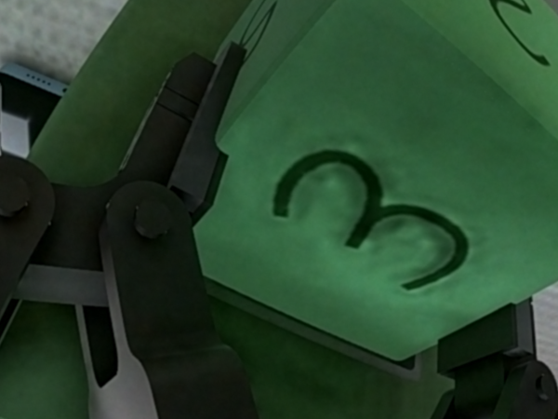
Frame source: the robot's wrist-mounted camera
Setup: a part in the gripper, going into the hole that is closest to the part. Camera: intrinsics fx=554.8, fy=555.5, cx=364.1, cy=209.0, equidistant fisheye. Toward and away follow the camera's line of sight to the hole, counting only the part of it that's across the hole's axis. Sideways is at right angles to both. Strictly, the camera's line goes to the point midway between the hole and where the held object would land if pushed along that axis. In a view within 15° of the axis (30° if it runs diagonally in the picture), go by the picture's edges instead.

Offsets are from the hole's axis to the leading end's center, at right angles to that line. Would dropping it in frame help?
Yes
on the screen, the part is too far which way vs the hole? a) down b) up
b
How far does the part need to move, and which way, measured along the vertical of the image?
6 mm toward the bottom
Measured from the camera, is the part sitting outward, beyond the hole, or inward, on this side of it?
Inward
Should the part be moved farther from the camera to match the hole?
Yes
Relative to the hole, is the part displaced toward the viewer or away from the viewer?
Toward the viewer
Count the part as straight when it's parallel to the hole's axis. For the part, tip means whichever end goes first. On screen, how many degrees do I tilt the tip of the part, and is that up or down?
2.5°, up
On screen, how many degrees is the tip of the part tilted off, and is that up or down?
2.5°, down
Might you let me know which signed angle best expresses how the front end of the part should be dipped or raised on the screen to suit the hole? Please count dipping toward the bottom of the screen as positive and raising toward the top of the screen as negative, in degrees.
-2.5°
